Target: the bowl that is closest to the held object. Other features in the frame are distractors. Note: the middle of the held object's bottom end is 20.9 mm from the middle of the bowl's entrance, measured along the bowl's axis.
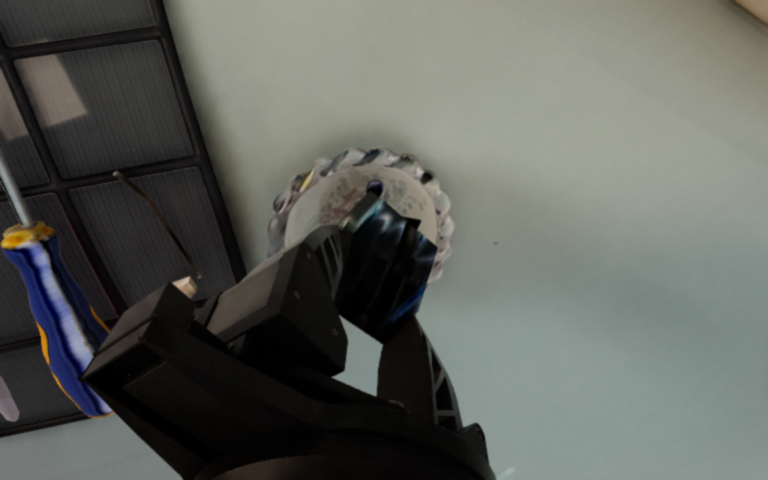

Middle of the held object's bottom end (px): [371, 262]
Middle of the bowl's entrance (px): [363, 241]
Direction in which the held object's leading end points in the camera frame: [-0.34, -0.26, 0.90]
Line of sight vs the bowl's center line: 27°
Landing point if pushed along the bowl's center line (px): [365, 241]
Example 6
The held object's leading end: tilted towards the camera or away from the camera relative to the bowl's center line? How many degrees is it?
Away, 7°
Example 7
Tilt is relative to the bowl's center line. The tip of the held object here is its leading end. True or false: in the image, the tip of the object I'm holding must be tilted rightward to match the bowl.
True
